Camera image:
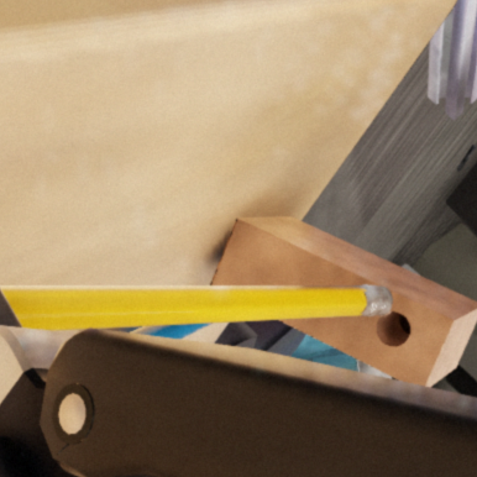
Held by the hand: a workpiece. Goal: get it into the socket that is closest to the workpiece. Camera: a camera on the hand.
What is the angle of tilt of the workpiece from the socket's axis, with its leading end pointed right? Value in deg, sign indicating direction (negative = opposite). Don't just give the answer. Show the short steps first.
Leading end at [379, 300]
50 mm back along its center line: [279, 303]
If it were straight, that would be at [321, 319]
The difference has a component of 43.1 px left
At about 4.37 px/mm, that's 43.1 / 4.37 = 9.9 mm
Its back end leans asin(9.9 / 50) = 11° that way, so its leading end points right
So: 11
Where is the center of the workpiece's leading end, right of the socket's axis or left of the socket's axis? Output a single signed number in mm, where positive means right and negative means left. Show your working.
Leading end at [379, 300], socket at [393, 328]
Gap along the axis ≈ 11.8 mm
Pushed straight in, it lands at [390, 297]
Its miss has a component of 3.1 px left
Scale that way ≈ 3.66 px/mm
Offset = 3.1 / 3.66 = 0.8 mm
So: -0.8
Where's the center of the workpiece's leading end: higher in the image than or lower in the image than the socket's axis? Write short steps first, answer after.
Leading end at [379, 300], socket at [393, 328]
Gap along the axis ≈ 11.8 mm
Pushed straight in, it lands at [390, 297]
Its miss has a component of 31.7 px up in the image
Scale that way ≈ 3.72 px/mm
Offset = 31.7 / 3.72 = 8.5 mm
So: Higher
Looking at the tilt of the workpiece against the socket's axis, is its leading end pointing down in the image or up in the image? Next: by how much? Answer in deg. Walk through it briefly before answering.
Leading end at [379, 300]
50 mm back along its center line: [279, 303]
If it were straight, that would be at [321, 319]
The difference has a component of 14.2 px up in the image
At about 4.59 px/mm, that's 14.2 / 4.59 = 3.1 mm
Its back end leans asin(3.1 / 50) = 4° that way, so its leading end points down in the image
So: 4° down
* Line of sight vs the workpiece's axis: 26°
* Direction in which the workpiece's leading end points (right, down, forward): [0.55, 0.05, 0.83]
